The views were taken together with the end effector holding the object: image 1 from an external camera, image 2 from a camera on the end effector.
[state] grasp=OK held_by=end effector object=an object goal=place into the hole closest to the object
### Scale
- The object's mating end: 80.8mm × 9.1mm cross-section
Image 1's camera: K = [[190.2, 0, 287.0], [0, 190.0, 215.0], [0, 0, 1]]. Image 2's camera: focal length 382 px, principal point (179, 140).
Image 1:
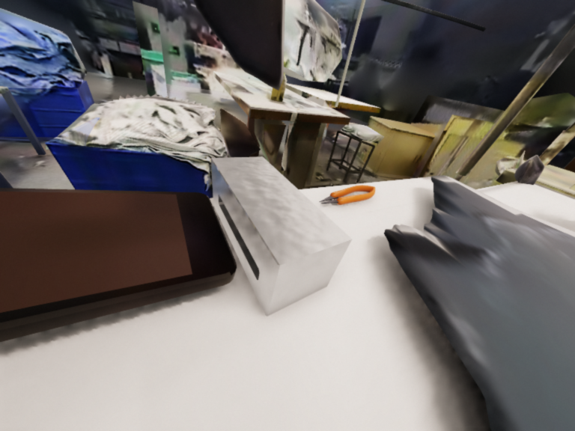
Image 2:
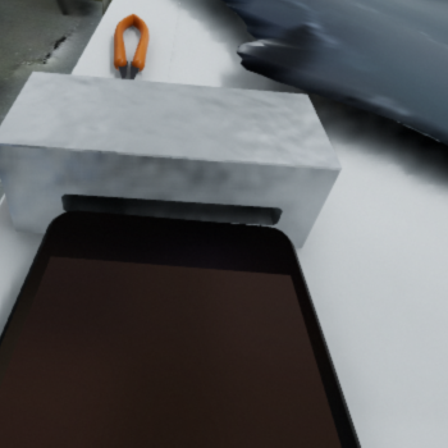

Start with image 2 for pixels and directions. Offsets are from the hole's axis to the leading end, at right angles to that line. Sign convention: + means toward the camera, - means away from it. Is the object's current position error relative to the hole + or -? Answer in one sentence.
The error is +.
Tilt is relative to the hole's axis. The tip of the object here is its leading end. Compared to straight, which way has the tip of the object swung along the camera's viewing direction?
Away from the camera
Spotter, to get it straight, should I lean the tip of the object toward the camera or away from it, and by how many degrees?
Toward the camera, 9°
